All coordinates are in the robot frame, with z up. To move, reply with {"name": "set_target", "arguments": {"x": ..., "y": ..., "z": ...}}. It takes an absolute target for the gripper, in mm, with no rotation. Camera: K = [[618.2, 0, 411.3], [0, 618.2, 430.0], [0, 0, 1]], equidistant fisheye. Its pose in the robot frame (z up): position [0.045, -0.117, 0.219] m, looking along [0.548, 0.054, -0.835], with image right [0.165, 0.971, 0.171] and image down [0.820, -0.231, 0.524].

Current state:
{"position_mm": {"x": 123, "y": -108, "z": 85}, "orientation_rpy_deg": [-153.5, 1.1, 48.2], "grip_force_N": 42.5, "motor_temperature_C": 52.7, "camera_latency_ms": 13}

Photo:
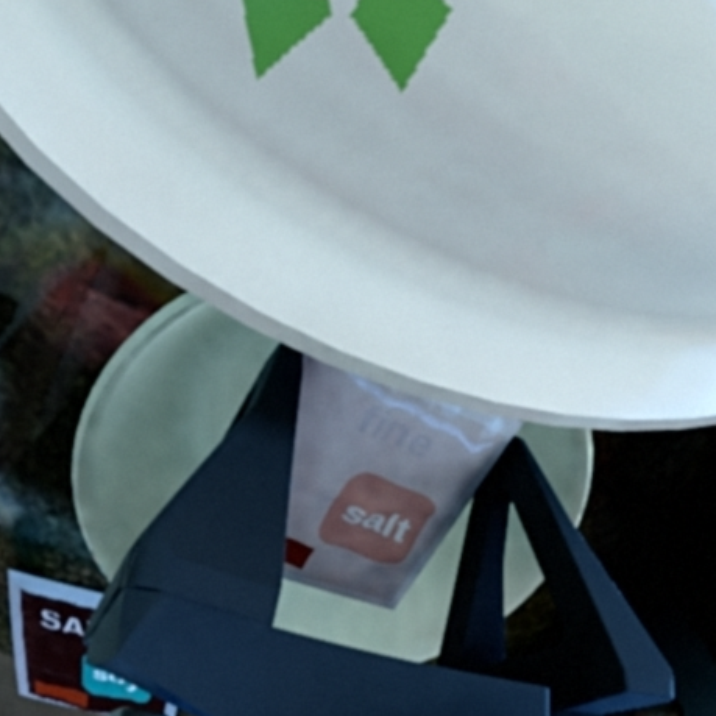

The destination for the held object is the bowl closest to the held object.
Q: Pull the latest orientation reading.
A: [-153.5, 1.1, 48.2]
